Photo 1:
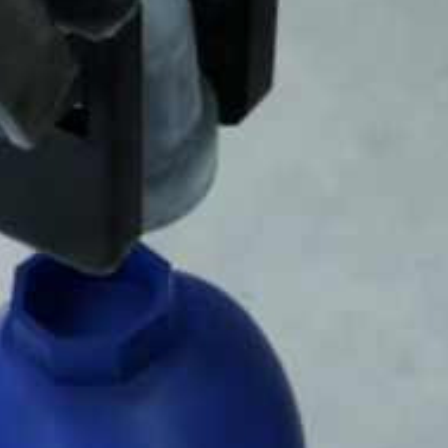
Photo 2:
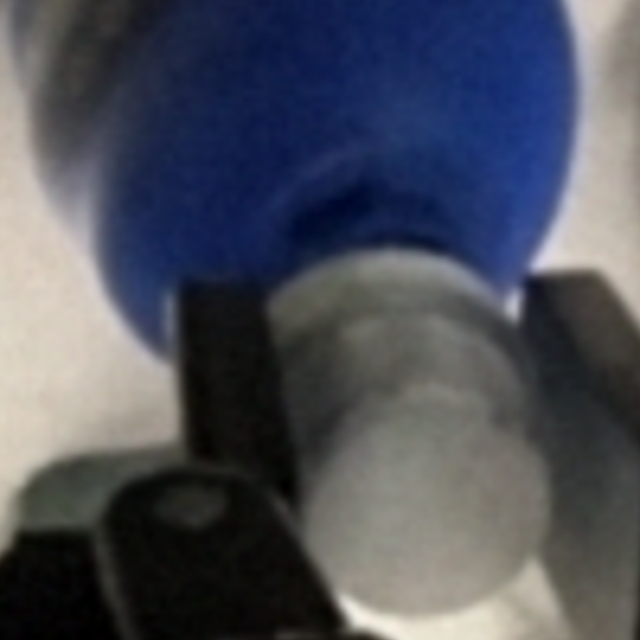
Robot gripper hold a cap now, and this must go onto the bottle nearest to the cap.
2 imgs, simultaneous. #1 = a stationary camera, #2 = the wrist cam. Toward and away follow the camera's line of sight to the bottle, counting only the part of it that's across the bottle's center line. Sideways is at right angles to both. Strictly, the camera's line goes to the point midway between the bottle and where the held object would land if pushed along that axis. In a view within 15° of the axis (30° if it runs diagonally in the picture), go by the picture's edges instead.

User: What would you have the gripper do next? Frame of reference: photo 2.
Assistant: Tilt the cap's back end 6° to the far side, pivoting on its leading end. Shift the cap 2.7 mm right and 3.8 mm to the far side. Then push it straight on.
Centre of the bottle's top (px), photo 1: (89, 287)
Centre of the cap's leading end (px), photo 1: (108, 165)
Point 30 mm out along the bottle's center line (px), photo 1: (56, 96)
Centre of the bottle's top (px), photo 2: (382, 307)
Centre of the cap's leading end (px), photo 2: (379, 380)
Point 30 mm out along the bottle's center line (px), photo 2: (459, 485)
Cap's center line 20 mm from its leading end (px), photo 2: (421, 491)
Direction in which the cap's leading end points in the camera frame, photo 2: [-0.08, -0.40, 0.91]
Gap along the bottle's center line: 17.0 mm
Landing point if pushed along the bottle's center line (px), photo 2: (341, 286)
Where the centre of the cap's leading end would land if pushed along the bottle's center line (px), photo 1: (125, 272)
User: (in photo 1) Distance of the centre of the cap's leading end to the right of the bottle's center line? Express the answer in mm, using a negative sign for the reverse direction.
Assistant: 4.4
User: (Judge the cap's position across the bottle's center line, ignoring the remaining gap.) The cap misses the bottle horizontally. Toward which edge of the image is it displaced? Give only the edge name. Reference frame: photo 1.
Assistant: right
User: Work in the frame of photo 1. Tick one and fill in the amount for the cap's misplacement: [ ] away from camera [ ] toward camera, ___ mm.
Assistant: Away from camera, 1.6 mm
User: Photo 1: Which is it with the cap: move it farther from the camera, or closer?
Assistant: Move it closer to the camera, 1.6 mm.
